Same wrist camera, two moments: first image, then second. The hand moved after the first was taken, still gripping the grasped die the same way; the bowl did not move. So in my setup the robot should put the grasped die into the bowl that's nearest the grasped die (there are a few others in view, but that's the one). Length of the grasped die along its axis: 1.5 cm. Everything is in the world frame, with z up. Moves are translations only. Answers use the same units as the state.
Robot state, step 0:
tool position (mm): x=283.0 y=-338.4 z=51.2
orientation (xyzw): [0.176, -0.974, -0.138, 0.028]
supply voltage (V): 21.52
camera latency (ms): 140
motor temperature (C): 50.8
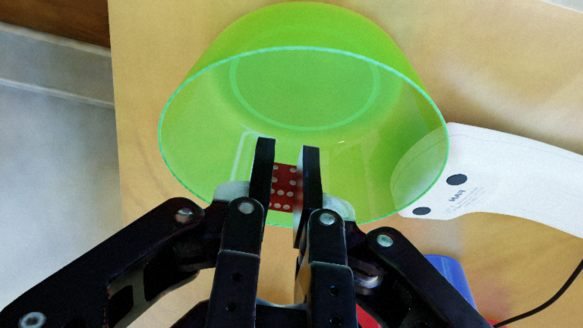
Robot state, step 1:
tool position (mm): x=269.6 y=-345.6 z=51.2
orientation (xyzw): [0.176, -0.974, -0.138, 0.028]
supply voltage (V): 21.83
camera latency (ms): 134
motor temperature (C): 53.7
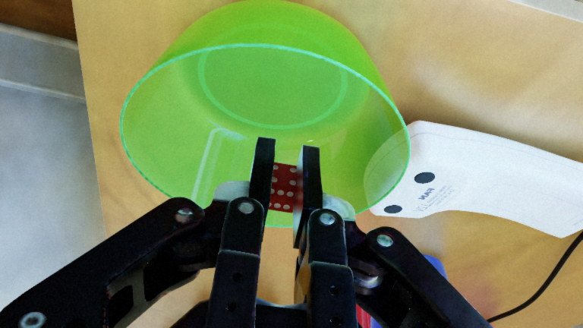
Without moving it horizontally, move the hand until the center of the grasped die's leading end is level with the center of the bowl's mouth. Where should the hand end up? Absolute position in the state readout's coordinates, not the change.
x=269.6 y=-345.6 z=47.9
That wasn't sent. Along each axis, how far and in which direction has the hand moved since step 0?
x=-13.4 y=-7.2 z=0.0
